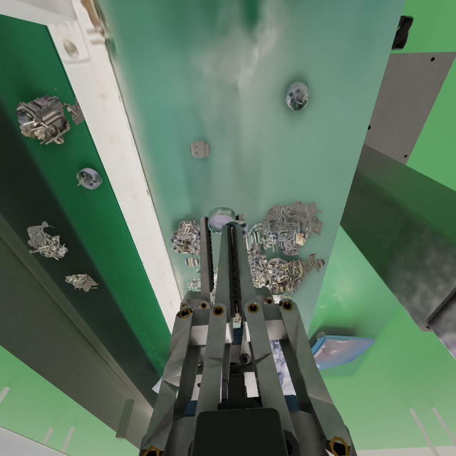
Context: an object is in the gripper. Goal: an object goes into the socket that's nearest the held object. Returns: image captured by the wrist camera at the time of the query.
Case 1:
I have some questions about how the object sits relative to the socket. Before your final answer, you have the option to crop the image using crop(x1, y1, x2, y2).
crop(180, 180, 280, 280)
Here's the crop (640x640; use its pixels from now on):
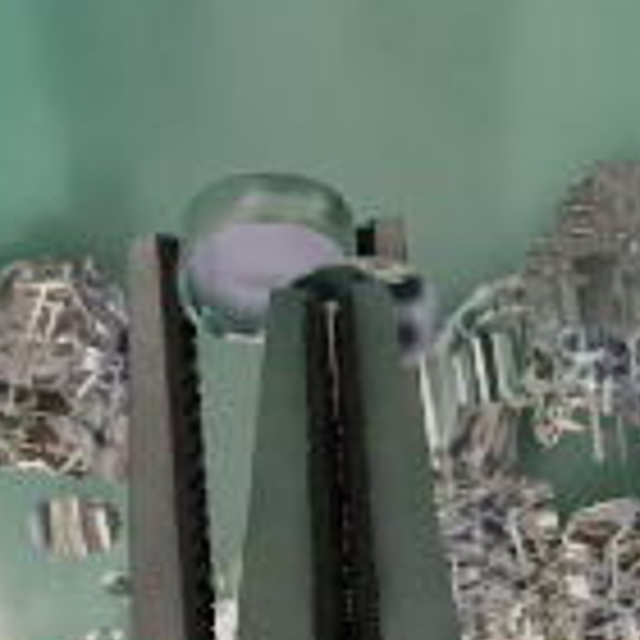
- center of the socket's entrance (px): (267, 282)
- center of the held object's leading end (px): (358, 316)
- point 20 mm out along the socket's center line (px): (268, 367)
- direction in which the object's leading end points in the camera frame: [-0.02, -0.57, 0.82]
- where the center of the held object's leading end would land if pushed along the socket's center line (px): (355, 288)
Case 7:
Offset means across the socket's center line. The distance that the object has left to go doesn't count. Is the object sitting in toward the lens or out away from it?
out
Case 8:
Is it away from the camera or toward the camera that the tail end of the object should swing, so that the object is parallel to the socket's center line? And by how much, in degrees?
1.3° away
